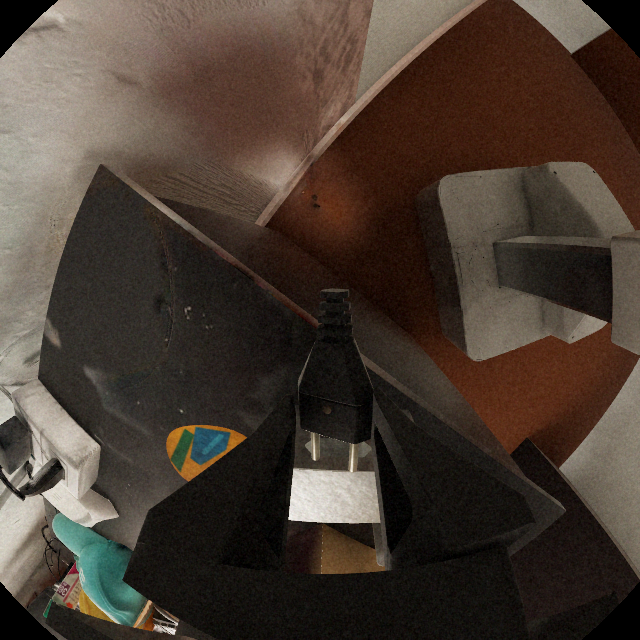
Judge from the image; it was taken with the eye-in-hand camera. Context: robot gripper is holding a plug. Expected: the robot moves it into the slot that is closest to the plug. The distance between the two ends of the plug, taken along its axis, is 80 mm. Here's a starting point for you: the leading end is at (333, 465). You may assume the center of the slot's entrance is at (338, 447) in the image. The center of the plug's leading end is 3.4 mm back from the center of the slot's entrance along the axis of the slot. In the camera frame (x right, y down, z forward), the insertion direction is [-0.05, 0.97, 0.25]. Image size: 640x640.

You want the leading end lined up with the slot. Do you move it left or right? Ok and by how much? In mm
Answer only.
right, 1.2 mm
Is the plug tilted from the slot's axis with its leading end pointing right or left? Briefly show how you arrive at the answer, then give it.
Leading end at (333, 465)
50 mm back along its center line: (335, 368)
If it were straight, that would be at (343, 369)
The difference has a component of 8.9 px left
At about 2.6 px/mm, that's 8.9 / 2.6 = 3.4 mm
Its back end leans asin(3.4 / 50) = 4° that way, so its leading end points right
Answer: right
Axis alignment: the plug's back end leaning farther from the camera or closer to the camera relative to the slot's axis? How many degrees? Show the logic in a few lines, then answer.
If it were straight, the plug would be seen about 47° from end-on
It's seen about 48° from end-on
Its back end leans 48 - 47 = 1° farther from the camera, so its leading end points closer to the camera
Answer: farther, 1°
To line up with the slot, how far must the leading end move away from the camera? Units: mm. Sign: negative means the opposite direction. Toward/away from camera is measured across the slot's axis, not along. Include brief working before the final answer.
Leading end at (333, 465), slot at (338, 447)
Gap along the axis ≈ 3.4 mm
Pushed straight in, it lands at (333, 470)
Its miss has a component of 23.6 px closer to the camera
Scale that way ≈ 1.3 px/mm
Offset = 23.6 / 1.3 = 18.2 mm
Answer: 18.2
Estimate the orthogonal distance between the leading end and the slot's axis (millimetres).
18.2 mm
